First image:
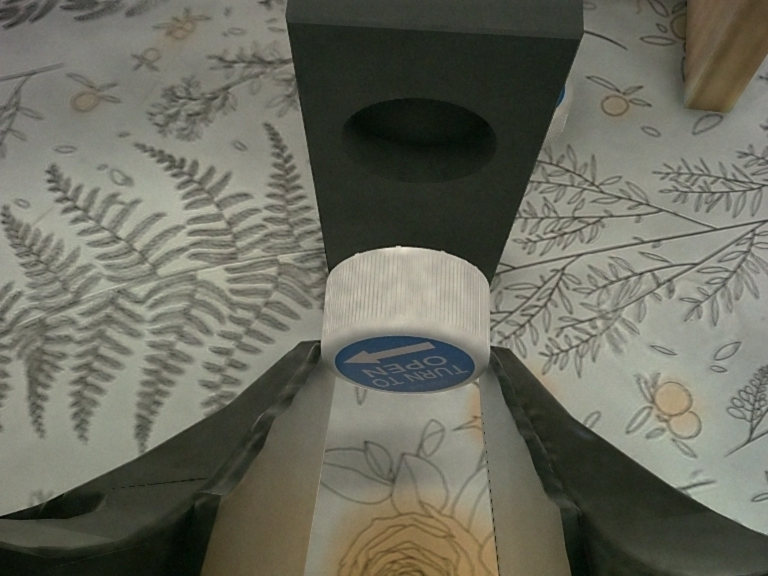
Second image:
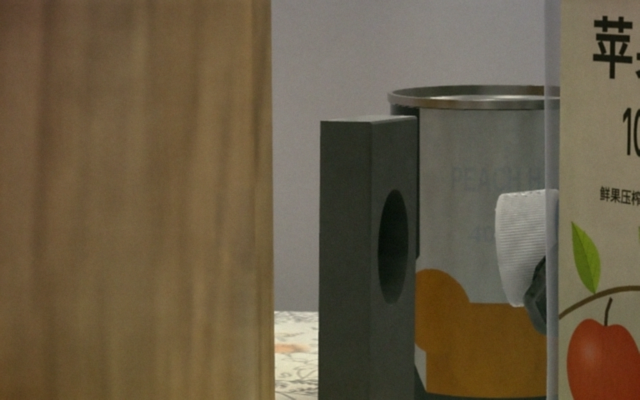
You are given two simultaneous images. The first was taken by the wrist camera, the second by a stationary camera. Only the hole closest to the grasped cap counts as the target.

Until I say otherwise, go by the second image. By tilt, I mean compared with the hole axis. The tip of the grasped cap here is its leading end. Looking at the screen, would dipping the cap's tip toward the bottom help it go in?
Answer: No
